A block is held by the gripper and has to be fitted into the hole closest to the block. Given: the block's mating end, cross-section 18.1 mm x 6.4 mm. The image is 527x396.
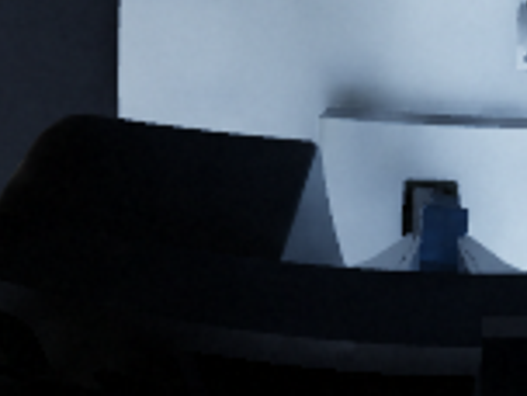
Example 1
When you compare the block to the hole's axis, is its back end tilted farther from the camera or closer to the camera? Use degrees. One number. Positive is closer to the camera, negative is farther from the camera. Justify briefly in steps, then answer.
If it were straight, the block would be seen about 24° from end-on
It's seen about 25° from end-on
Its back end leans 25 - 24 = 1° farther from the camera, so its leading end points closer to the camera
So: -1
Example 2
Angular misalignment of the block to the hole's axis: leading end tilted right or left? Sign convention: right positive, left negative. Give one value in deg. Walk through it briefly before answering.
Leading end at (439, 230)
20 mm back along its center line: (438, 271)
If it were straight, that would be at (436, 270)
The difference has a component of 1.9 px right
At about 5.17 px/mm, that's 1.9 / 5.17 = 0.4 mm
Its back end leans asin(0.4 / 20) = 1° that way, so its leading end points left
So: -1
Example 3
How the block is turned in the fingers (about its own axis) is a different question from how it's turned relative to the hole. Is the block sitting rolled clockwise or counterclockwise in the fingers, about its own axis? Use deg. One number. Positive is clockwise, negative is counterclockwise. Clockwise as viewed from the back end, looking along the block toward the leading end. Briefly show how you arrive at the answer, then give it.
Across its leading end, its midline runs from (424, 228) to (453, 232)
Square in the fingers, that would run from (424, 230) to (454, 231)
So it's rolled about 7° clockwise
So: 7
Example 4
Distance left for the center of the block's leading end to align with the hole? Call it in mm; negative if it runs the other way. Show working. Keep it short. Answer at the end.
Leading end at (439, 230), hole at (428, 227)
Gap along the axis ≈ 1.0 mm
Pushed straight in, it lands at (439, 228)
Its miss has a component of 10.8 px right
Scale that way ≈ 4.59 px/mm
Offset = 10.8 / 4.59 = 2.4 mm
So: 2.4
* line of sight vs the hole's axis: 24°
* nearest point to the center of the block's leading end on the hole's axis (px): (428, 229)
